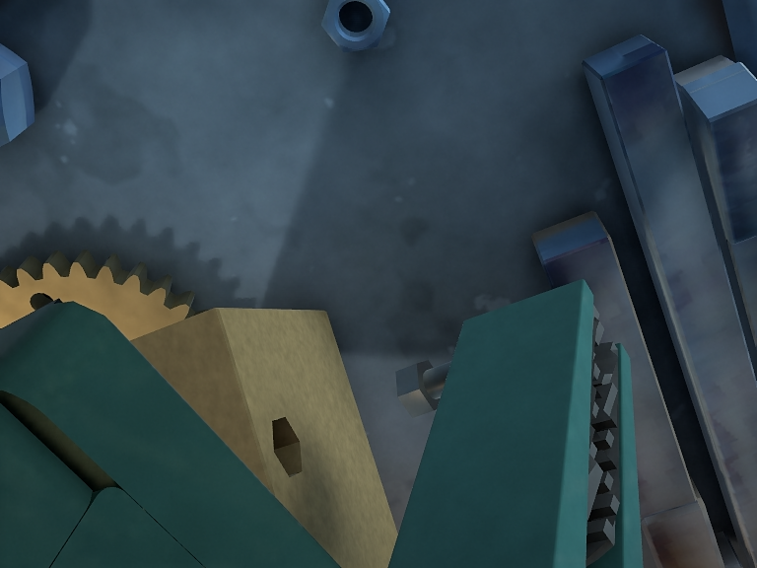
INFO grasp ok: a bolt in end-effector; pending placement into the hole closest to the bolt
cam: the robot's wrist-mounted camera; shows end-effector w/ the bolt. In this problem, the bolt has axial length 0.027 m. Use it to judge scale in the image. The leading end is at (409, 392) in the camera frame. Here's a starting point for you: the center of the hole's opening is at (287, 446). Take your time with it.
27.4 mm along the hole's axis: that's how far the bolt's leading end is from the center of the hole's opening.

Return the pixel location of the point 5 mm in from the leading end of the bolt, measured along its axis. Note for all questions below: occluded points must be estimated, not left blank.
(431, 384)
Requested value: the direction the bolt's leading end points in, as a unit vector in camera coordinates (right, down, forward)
[-0.82, 0.37, 0.44]
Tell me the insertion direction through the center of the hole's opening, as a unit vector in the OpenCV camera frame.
[-0.91, 0.34, 0.26]
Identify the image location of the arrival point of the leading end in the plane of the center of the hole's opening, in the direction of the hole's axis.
(290, 431)
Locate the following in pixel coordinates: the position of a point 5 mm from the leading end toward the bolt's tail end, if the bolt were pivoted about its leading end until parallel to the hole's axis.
(432, 384)
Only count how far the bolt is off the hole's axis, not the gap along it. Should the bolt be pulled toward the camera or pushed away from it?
pulled
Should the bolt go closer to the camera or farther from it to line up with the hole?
Closer
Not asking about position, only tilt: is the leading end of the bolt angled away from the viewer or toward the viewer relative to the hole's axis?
away
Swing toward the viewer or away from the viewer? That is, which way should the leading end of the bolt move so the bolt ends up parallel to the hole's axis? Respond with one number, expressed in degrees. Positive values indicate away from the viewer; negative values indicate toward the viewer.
-12
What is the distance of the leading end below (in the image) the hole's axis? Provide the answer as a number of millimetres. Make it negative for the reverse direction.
-2.6
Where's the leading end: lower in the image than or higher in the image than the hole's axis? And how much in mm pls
2.6 mm higher
